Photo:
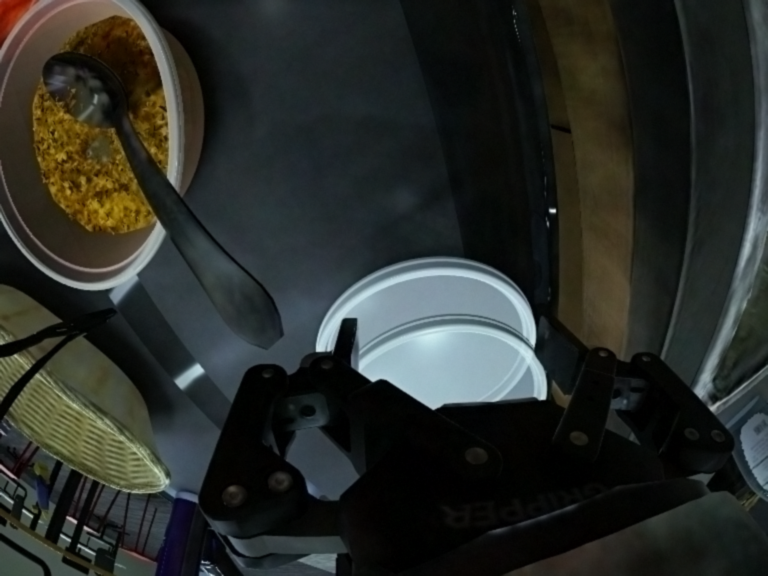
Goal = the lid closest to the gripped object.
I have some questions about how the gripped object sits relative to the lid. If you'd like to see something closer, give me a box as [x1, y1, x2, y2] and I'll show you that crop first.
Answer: [170, 100, 610, 540]
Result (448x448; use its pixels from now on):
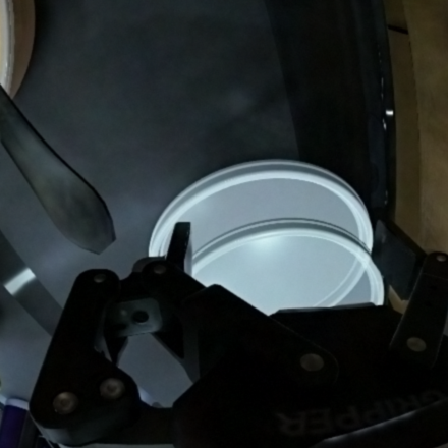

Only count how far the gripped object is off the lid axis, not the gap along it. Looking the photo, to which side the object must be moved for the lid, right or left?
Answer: Left

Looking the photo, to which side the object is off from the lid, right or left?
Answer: Right

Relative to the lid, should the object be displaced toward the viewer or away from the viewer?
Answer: Toward the viewer

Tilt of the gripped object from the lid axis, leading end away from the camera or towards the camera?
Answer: away

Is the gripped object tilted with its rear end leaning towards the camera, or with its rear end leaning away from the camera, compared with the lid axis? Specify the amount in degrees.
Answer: 10 deg towards

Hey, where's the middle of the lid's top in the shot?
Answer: x=265, y=271

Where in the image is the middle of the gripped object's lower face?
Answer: x=276, y=315

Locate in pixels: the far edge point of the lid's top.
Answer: x=278, y=331

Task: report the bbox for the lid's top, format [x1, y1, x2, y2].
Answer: [149, 171, 374, 334]

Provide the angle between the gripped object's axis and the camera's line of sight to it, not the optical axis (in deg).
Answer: 45

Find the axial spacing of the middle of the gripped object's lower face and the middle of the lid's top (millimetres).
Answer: 11.4

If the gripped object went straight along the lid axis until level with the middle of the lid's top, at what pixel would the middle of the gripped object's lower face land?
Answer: x=273, y=299
